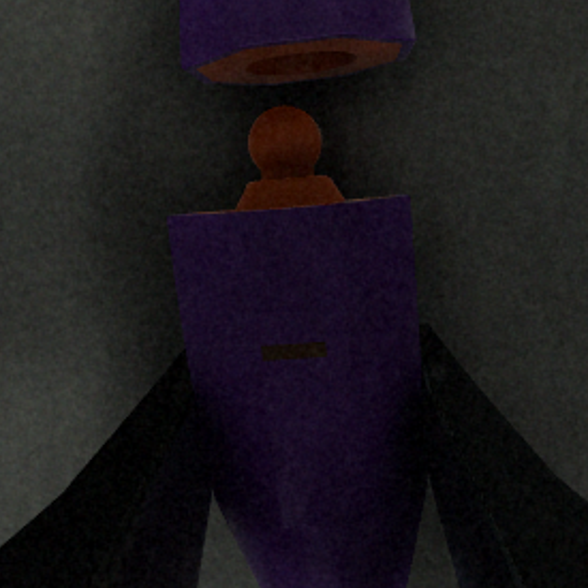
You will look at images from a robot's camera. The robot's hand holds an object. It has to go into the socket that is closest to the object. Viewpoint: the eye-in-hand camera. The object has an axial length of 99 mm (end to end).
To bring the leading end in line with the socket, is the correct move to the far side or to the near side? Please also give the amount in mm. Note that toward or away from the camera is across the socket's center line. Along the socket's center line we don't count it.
0.2 mm to the far side

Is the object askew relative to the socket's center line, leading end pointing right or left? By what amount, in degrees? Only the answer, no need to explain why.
1.5° right
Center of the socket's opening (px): [301, 63]
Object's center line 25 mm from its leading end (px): [297, 272]
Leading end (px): [281, 106]

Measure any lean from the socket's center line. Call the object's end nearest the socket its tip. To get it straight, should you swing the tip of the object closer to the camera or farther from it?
closer
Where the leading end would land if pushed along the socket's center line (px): [277, 65]
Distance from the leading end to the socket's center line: 3.6 mm
